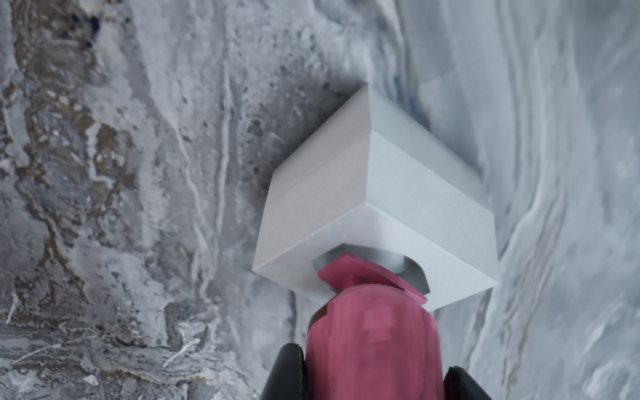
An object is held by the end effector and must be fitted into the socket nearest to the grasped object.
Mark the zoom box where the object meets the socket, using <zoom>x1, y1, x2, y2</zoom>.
<zoom>250, 170, 480, 400</zoom>
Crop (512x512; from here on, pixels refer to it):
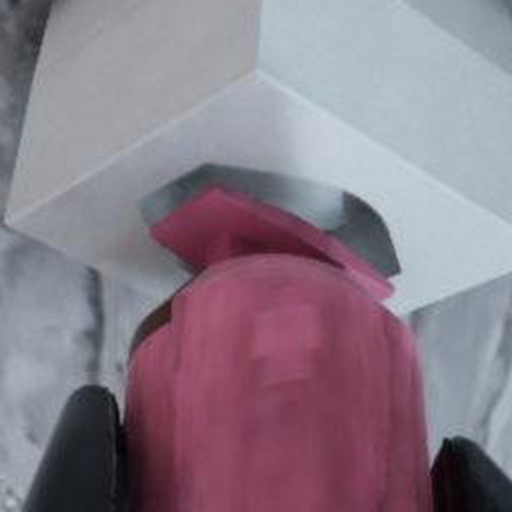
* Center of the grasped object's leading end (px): (274, 249)
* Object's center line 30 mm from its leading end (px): (272, 475)
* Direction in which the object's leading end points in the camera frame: [0.07, -0.71, 0.71]
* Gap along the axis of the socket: 1.6 mm
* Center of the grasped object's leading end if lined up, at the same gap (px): (270, 249)
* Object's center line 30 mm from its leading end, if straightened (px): (259, 489)
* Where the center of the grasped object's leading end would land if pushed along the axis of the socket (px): (274, 238)
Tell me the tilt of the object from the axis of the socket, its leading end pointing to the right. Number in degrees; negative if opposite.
-3
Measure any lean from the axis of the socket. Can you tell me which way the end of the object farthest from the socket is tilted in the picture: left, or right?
Right
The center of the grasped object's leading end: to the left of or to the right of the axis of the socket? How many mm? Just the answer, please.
Right, 0.5 mm
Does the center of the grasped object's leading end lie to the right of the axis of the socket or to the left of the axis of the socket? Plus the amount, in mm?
Right, 0.5 mm
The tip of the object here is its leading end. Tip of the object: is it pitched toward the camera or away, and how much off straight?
Away, 7°
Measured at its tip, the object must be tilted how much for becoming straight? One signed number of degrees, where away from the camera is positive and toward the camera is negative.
-7°
